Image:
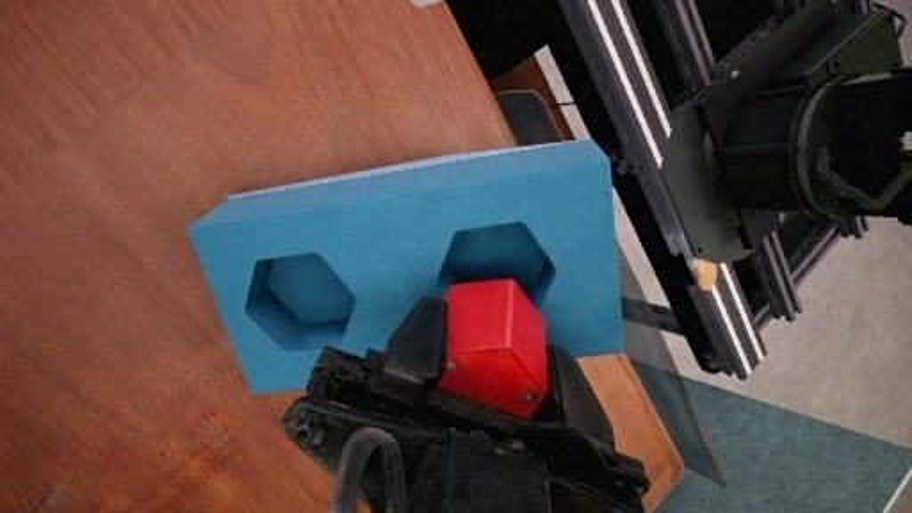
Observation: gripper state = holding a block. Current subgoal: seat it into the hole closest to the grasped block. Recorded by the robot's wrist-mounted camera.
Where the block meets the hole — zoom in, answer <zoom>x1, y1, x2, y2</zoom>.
<zoom>370, 200, 640, 470</zoom>
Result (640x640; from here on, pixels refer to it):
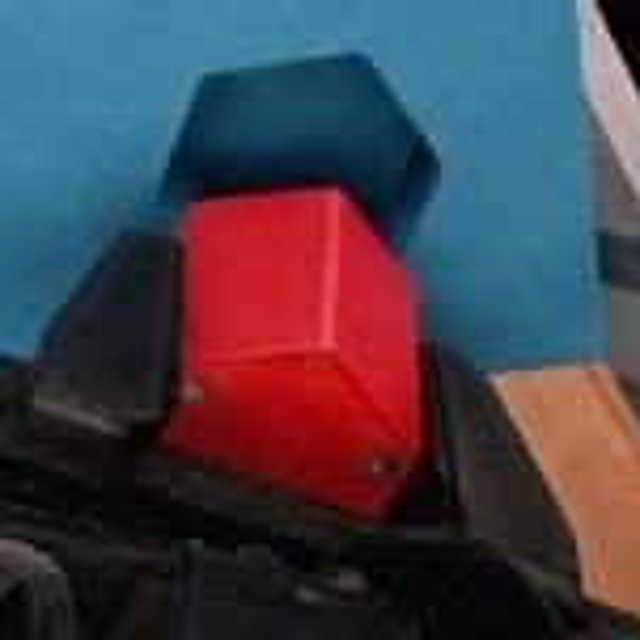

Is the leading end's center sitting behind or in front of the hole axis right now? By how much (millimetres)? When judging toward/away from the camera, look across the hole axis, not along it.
behind, 17.6 mm

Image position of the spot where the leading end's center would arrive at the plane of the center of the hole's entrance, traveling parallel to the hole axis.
[281, 281]

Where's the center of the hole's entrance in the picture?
[299, 184]

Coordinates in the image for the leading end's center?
[280, 296]

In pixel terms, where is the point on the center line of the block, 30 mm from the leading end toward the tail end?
[268, 422]

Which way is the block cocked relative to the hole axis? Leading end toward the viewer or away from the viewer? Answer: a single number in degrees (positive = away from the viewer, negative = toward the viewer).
-6

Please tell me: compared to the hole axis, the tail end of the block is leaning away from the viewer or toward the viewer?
away

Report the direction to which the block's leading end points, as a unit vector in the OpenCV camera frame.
[0.11, -0.48, 0.87]

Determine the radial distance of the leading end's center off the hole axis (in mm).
17.9 mm
